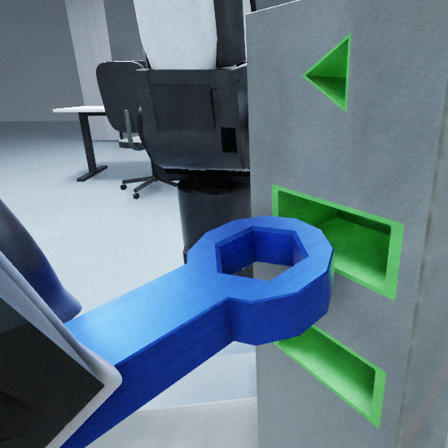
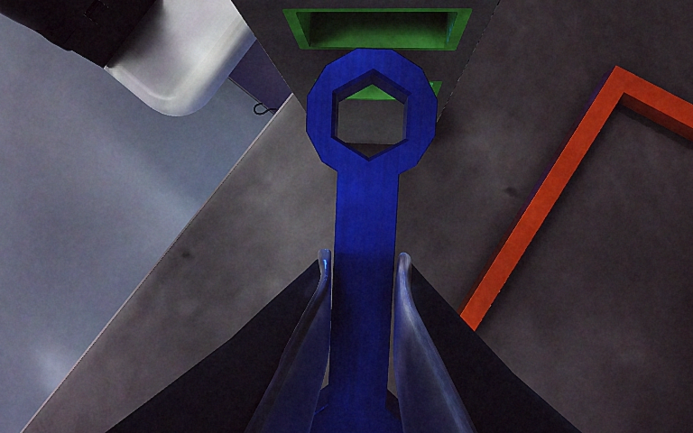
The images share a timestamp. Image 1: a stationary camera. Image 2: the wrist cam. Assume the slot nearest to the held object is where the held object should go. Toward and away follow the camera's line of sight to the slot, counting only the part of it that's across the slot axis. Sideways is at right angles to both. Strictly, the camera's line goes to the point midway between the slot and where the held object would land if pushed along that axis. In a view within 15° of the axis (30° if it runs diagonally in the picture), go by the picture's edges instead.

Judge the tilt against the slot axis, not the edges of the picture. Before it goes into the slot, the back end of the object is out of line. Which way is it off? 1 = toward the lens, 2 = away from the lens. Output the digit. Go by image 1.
2
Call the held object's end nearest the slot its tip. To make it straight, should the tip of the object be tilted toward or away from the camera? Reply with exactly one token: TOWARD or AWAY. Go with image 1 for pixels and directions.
AWAY
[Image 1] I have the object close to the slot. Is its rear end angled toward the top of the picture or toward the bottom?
Bottom
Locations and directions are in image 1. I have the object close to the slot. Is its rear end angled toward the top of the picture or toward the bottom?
Bottom
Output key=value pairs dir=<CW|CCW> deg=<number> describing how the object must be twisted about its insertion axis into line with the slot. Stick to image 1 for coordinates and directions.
dir=CCW deg=3.1
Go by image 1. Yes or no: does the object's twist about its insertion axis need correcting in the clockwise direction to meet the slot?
No
